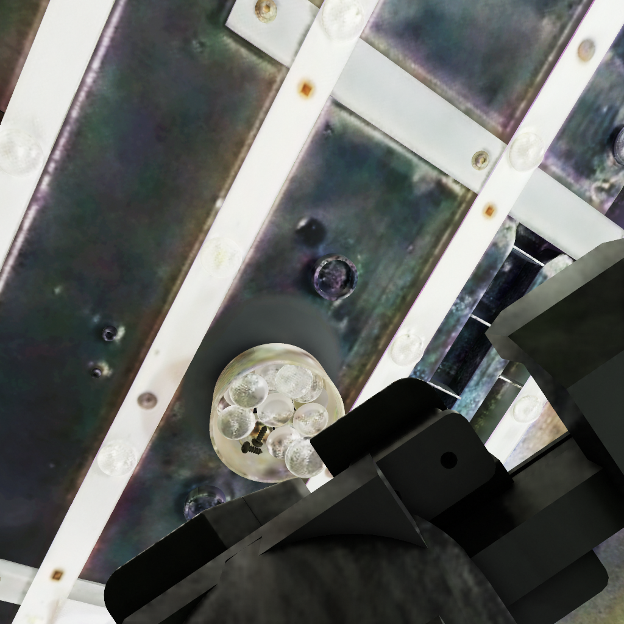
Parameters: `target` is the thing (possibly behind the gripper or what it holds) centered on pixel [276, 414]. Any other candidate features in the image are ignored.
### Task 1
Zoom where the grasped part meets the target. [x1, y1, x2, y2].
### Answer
[230, 390, 340, 500]
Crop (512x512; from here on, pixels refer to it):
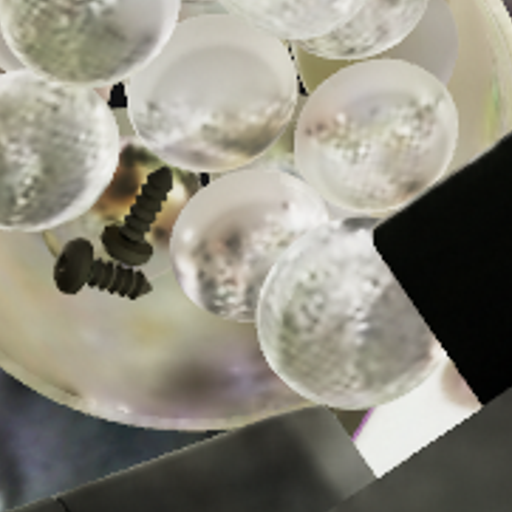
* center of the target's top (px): (217, 112)
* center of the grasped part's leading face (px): (357, 306)
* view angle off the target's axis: 29.9°
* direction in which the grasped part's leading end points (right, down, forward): [-0.14, -0.20, 0.97]
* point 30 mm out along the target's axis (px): (262, 303)
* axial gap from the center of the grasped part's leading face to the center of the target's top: 31.7 mm
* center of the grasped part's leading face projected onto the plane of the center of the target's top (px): (295, 105)

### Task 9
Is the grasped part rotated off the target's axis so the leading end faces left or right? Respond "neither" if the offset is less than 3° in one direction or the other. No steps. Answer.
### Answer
neither

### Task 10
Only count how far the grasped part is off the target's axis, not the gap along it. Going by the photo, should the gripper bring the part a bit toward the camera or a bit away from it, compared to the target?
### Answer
A bit toward the camera, 1.6 mm.

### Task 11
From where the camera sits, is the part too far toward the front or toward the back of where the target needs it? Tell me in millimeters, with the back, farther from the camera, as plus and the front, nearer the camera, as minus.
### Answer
+1.6 mm
